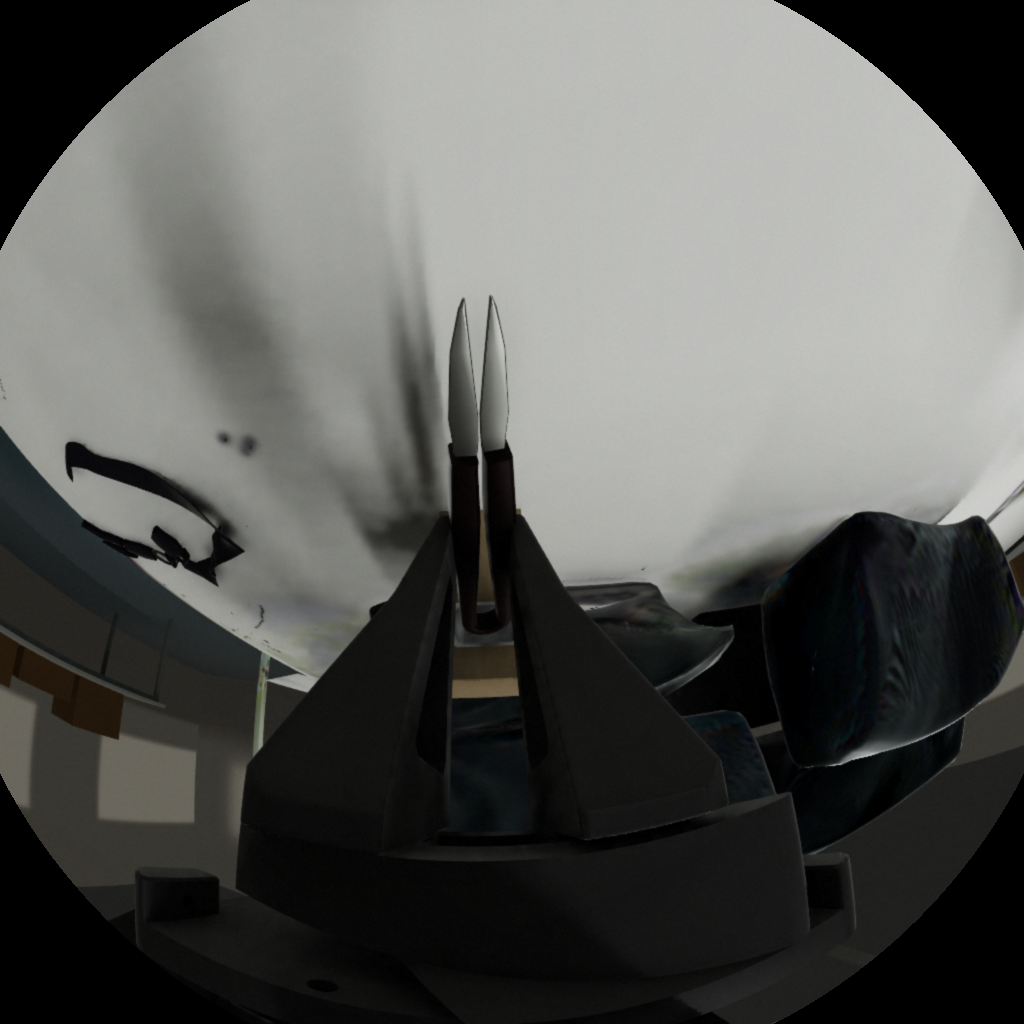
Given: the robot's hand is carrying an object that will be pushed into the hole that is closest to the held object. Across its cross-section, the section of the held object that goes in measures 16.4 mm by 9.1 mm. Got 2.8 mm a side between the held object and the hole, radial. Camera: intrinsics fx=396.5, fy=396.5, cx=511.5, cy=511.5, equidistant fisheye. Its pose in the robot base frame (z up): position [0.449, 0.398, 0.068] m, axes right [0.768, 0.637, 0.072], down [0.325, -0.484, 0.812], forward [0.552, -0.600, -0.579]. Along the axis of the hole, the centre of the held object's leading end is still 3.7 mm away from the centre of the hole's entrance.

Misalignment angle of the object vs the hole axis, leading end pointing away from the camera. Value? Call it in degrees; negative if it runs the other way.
-10

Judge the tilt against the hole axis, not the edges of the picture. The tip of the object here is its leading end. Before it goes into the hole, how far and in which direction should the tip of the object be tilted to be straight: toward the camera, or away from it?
10° away from the camera

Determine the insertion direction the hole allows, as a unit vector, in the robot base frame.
[0.61, -0.79, 0.00]

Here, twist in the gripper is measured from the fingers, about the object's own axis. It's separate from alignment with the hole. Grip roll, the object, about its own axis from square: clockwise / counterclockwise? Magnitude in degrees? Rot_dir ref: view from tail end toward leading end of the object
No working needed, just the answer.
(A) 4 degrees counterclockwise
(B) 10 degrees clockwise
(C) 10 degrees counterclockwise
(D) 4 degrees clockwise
C

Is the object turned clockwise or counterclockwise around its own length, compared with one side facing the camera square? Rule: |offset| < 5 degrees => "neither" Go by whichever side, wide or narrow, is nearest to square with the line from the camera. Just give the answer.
counterclockwise

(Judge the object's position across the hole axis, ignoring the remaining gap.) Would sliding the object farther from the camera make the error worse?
No

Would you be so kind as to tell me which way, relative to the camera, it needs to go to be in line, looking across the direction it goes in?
Away from the camera

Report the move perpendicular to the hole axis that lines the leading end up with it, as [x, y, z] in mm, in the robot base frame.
[-0.1, -0.1, -2.4]

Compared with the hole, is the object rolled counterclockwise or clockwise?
counterclockwise

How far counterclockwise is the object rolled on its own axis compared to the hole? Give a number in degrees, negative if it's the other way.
9
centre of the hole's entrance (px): (485, 623)
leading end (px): (486, 626)
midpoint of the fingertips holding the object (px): (481, 530)
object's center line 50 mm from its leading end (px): (481, 527)
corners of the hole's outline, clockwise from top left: (455, 605), (514, 603), (517, 641), (455, 643)
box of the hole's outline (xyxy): [455, 603, 517, 643]
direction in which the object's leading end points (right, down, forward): [-0.03, 0.72, 0.69]
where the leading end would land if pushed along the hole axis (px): (486, 629)
